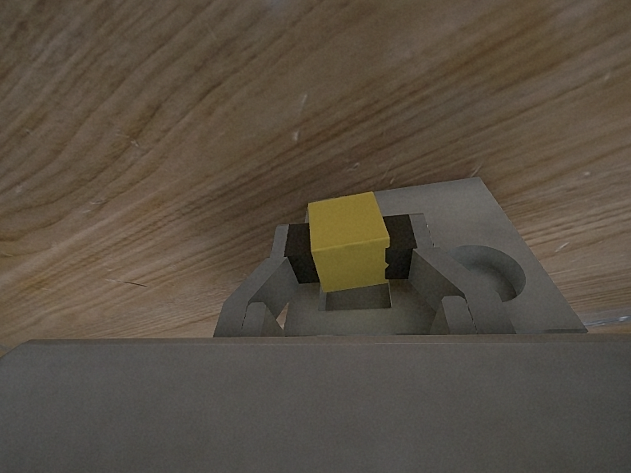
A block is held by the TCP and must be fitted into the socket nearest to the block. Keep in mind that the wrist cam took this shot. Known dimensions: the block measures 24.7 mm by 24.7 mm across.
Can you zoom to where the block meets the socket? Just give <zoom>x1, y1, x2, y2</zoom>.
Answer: <zoom>280, 170, 450, 340</zoom>
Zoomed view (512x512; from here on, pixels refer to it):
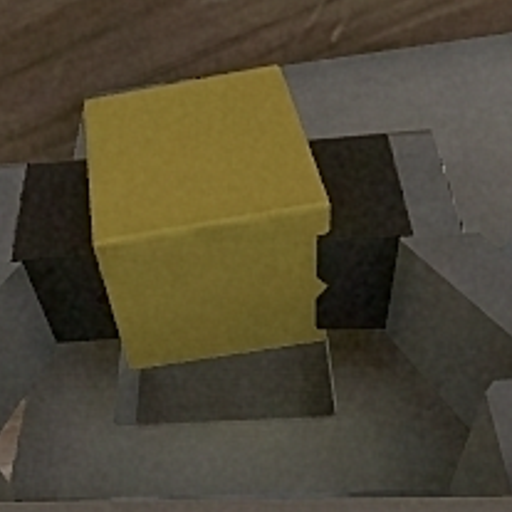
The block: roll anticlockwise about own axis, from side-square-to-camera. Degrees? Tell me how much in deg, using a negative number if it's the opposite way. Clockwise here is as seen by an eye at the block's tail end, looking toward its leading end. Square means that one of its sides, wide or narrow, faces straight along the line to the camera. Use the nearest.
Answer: 2.7
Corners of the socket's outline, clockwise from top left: x=129, y=265, x=315, y=248, x=338, y=416, x=113, y=426
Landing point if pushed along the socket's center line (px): x=221, y=321
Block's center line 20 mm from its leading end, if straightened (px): x=187, y=167
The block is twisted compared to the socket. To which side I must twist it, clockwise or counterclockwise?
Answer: Clockwise
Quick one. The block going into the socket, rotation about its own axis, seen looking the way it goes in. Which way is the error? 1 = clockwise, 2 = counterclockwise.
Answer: 2
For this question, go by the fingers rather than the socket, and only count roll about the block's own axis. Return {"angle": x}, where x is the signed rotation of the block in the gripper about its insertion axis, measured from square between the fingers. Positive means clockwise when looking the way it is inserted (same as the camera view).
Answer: {"angle": -7.2}
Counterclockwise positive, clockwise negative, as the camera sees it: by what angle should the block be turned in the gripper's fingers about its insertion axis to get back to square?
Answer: -7.2°
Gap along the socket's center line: 8.9 mm
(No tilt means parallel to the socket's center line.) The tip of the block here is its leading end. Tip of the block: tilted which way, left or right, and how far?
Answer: 2.8° to the left
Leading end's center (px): x=212, y=279
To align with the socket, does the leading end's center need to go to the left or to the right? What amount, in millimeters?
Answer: Left, 0.4 mm
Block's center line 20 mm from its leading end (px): x=197, y=174
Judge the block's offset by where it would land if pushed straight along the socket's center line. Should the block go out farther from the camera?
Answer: No
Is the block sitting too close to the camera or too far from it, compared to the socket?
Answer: Too far
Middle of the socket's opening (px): x=220, y=331
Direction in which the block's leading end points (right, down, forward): [0.18, 0.68, 0.71]
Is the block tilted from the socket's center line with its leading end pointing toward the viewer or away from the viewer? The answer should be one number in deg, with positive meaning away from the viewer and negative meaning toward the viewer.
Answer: 4.6
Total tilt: 5.3°
